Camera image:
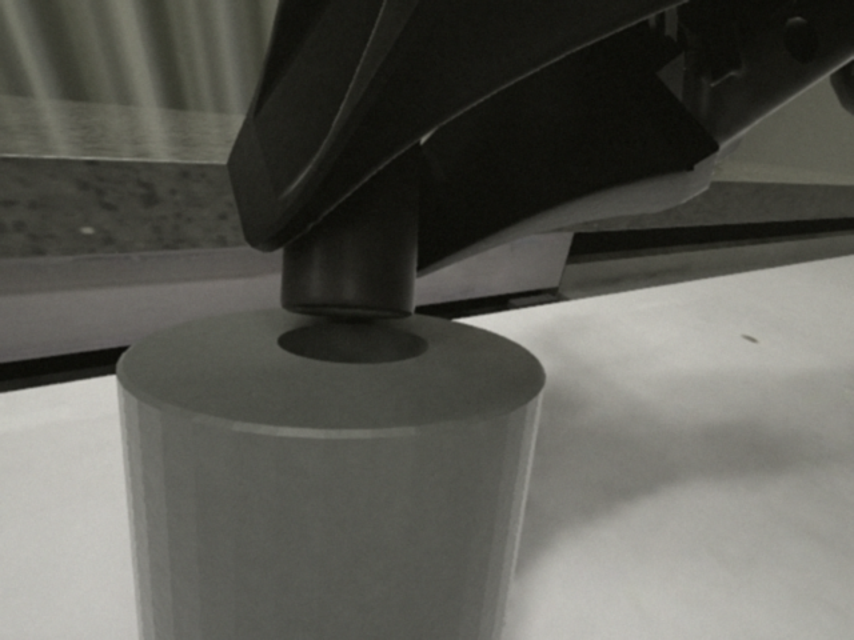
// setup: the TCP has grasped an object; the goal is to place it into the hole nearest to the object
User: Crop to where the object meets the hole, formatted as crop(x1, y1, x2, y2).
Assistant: crop(230, 160, 510, 440)
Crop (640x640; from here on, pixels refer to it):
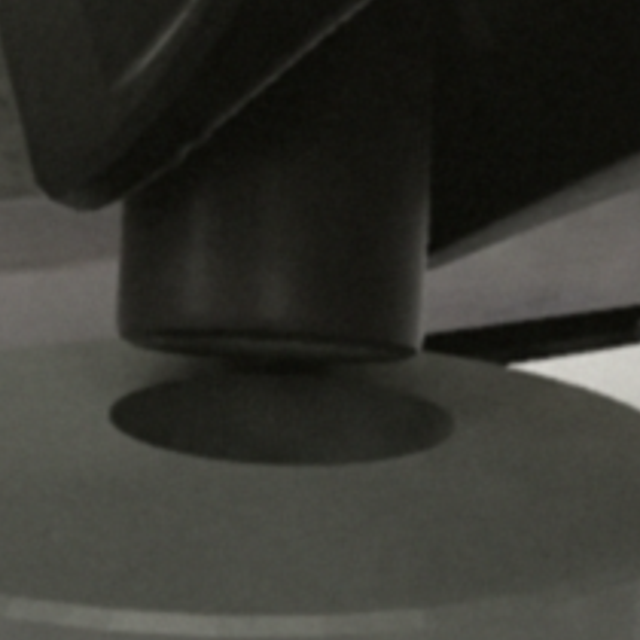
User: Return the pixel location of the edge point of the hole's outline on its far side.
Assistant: (289, 374)
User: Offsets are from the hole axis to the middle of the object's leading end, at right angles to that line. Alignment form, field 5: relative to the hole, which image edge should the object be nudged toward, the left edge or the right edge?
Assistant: Right edge
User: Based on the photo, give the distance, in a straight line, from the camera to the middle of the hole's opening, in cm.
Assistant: 7.2 cm
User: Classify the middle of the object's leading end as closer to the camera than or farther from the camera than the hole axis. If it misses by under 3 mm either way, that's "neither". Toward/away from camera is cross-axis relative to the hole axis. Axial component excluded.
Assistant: farther
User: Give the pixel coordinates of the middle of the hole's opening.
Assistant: (289, 411)
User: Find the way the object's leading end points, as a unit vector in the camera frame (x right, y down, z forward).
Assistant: [-0.04, 1.00, -0.07]
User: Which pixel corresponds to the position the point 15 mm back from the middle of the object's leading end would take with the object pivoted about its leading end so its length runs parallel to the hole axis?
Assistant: (281, 190)
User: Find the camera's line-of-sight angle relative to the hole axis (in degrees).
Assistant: 75
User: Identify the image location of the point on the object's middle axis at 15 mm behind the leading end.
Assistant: (282, 195)
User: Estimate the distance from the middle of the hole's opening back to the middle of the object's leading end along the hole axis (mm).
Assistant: 3.4
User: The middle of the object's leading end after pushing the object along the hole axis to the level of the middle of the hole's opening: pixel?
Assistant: (272, 388)
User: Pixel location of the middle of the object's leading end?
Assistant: (273, 353)
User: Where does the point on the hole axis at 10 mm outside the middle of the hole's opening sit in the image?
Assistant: (295, 295)
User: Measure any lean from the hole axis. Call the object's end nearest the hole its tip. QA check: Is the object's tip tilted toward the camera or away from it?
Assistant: The tip is tilted 16° toward the camera.
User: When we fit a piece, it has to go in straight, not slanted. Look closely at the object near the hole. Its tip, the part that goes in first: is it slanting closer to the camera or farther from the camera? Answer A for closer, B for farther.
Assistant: A
